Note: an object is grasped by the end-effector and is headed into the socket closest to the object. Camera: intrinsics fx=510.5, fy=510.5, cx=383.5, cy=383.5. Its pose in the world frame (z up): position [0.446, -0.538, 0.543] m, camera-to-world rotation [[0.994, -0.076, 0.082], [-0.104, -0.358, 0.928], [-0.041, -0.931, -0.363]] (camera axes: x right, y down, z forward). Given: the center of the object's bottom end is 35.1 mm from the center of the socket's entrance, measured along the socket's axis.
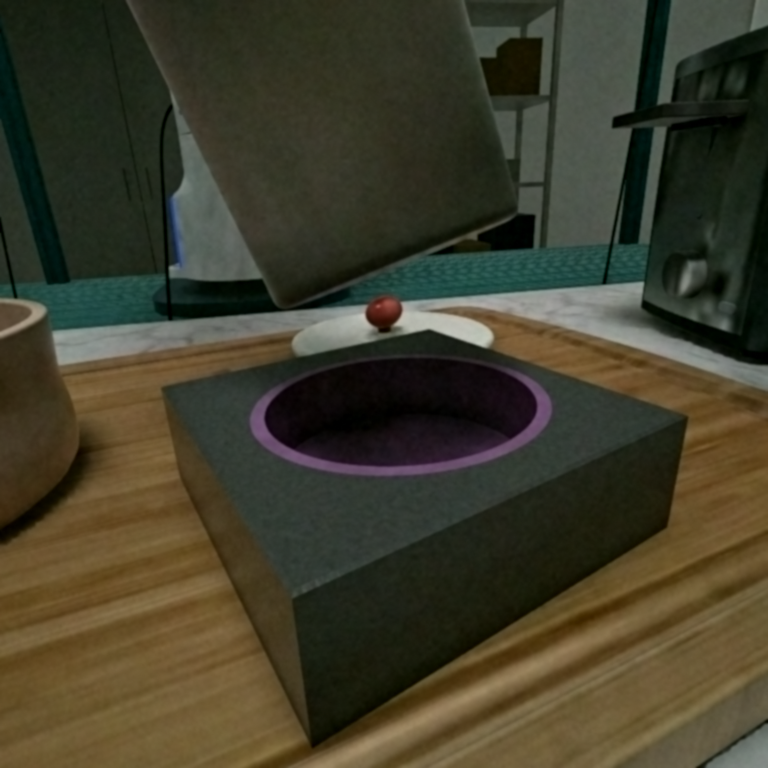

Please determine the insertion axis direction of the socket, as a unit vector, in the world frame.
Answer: [0.00, 0.00, -1.00]
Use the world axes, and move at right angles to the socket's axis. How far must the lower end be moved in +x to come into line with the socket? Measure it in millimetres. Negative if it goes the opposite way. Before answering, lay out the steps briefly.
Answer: Move right ≈ -0.4 mm, along [0.99, -0.12, 0.00]
Move away from the camera ≈ -15.1 mm, along [0.12, 0.99, 0.00]
x: -0.4 × 0.99 + -15.1 × 0.12 = -2.2 mm
=> -2.2
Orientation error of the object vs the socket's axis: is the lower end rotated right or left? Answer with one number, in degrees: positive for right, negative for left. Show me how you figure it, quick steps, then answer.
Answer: Lower end at [398, 264]
50 mm back along its center line: [330, 85]
If it were straight, that would be at [391, 60]
The difference has a component of 64.1 px left
At about 3.88 px/mm, that's 64.1 / 3.88 = 16.5 mm
Its top leans asin(16.5 / 50) = 19° that way, so its lower end points right
=> +19
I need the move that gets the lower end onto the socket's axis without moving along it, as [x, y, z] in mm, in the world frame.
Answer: [-2.3, -15.0, 0.0]
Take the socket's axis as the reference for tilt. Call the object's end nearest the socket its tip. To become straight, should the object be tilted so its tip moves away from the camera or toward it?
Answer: It should be tilted so its tip moves away from the camera.
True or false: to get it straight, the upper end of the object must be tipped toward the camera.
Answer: True
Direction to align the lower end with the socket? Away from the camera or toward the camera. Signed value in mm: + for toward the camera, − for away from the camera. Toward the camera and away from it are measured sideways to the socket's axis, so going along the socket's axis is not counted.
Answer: +15.1
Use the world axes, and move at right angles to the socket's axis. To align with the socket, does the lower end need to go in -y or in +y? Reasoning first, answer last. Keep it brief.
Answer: Move right ≈ -0.4 mm, along [0.99, -0.12, 0.00]
Move away from the camera ≈ -15.1 mm, along [0.12, 0.99, 0.00]
y: -0.4 × -0.12 + -15.1 × 0.99 = -14.9 mm
=> -y
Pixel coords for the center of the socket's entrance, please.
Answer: [400, 399]
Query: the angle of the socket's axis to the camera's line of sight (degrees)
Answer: 67
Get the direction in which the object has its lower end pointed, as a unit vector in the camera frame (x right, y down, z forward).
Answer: [0.37, 0.91, 0.18]
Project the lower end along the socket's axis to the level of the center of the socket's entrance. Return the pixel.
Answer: [401, 380]
